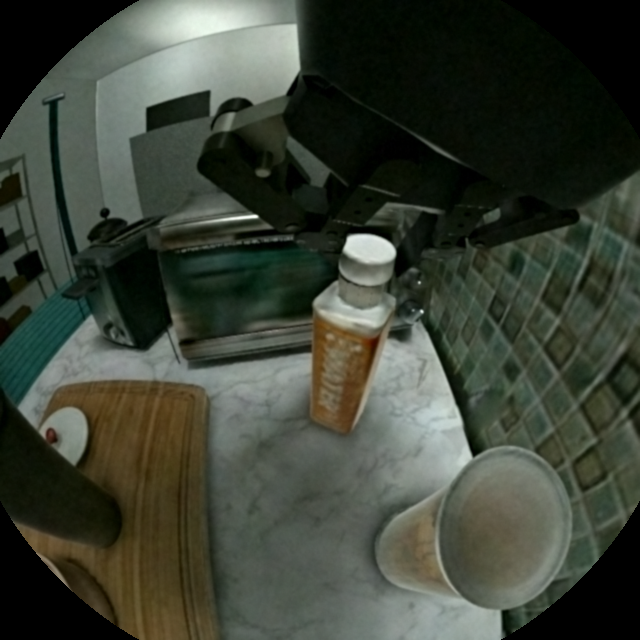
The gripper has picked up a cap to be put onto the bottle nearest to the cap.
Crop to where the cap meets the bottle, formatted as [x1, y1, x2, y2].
[290, 200, 390, 300]
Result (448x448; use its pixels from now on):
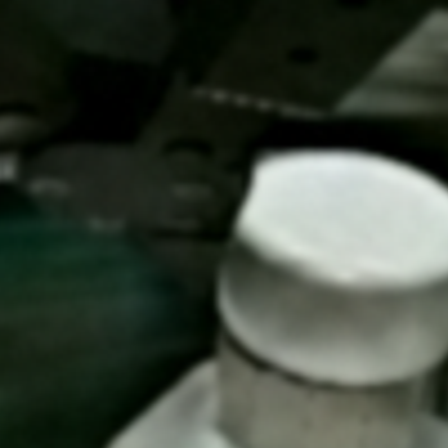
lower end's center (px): [338, 310]
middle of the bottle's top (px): [324, 339]
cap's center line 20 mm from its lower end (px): [354, 213]
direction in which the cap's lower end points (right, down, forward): [-0.02, 0.67, 0.74]
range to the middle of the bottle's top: 20.0 cm
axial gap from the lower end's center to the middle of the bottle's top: 5 mm
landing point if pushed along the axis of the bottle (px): [335, 336]
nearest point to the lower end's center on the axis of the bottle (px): [328, 313]
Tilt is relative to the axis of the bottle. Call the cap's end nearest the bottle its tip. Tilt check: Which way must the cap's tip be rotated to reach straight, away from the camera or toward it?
The tip must be rotated 11° toward the camera.
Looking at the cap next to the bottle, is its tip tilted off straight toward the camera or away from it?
Its tip is tilted off away from the camera.
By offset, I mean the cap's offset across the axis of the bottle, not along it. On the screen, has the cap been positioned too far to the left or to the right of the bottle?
It has been positioned too far to the right.
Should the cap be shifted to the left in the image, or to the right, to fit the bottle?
It should be shifted to the left.
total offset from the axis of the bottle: 2 mm
